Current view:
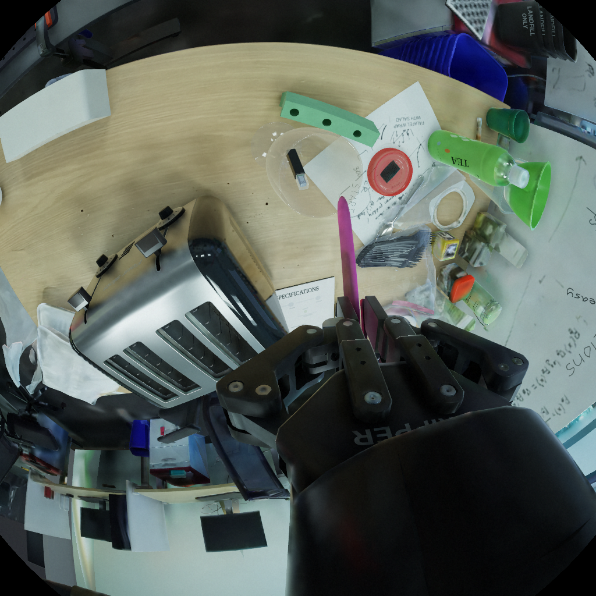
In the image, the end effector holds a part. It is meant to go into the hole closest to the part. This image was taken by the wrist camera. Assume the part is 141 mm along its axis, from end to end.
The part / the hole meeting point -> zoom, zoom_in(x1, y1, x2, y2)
zoom_in(240, 100, 440, 300)
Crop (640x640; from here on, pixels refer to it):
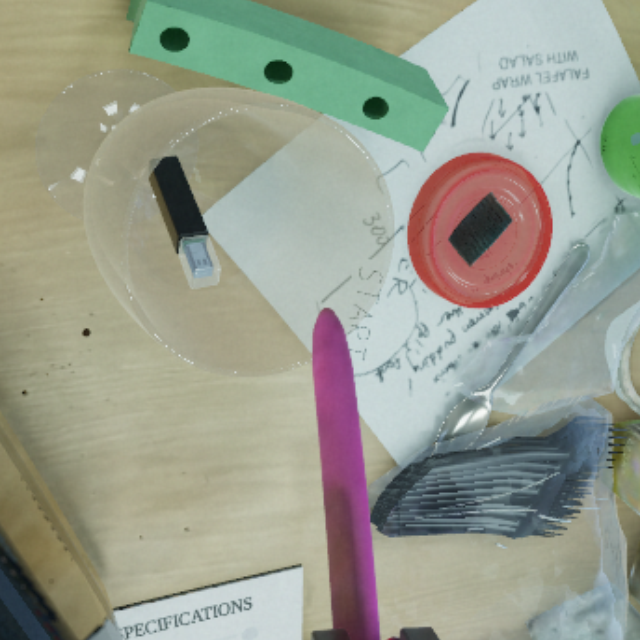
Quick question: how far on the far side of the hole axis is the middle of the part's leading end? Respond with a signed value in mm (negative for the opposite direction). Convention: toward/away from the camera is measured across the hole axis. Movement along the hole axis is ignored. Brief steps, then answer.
Leading end at (326, 308), hole at (278, 72)
Gap along the axis ≈ 166.5 mm
Pushed straight in, it lands at (276, 67)
Its miss has a component of 4.7 px nearer to the camera
Scale that way ≈ 2.17 px/mm
Offset = 4.7 / 2.17 = 2.2 mm
Answer: -2.2
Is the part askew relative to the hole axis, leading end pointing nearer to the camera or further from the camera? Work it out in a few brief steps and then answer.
If it were straight, the part would be seen about 39° from end-on
It's seen about 52° from end-on
Its tail end leans 52 - 39 = 13° further from the camera, so its leading end points nearer to the camera
Answer: nearer
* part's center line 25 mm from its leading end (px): (335, 390)
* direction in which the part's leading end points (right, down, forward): [-0.01, -0.96, 0.29]
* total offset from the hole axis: 2.2 mm
